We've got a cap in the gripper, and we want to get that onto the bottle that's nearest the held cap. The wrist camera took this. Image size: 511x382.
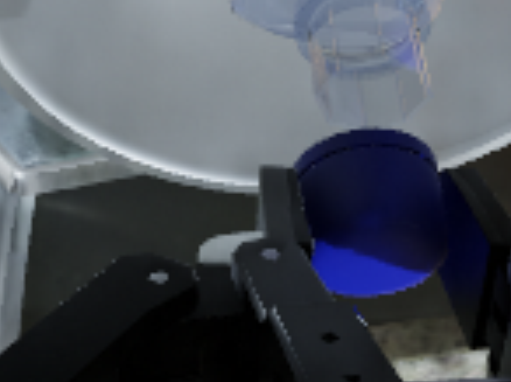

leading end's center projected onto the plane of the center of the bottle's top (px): (356, 122)
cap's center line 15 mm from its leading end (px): (371, 234)
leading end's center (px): (364, 176)
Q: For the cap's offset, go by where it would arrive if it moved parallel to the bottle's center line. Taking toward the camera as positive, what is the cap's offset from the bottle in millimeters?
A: -8 mm
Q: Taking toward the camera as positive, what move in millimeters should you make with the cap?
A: 8 mm
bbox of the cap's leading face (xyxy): [290, 128, 436, 217]
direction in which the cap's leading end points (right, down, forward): [-0.02, -0.76, 0.65]
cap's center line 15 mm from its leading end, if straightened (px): (372, 237)
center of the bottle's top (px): (374, 97)
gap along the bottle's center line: 14 mm
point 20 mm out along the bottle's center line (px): (386, 175)
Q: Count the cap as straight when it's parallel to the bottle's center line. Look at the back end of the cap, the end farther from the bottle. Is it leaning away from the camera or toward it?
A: Toward it
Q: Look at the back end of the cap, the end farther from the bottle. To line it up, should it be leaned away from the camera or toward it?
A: Away
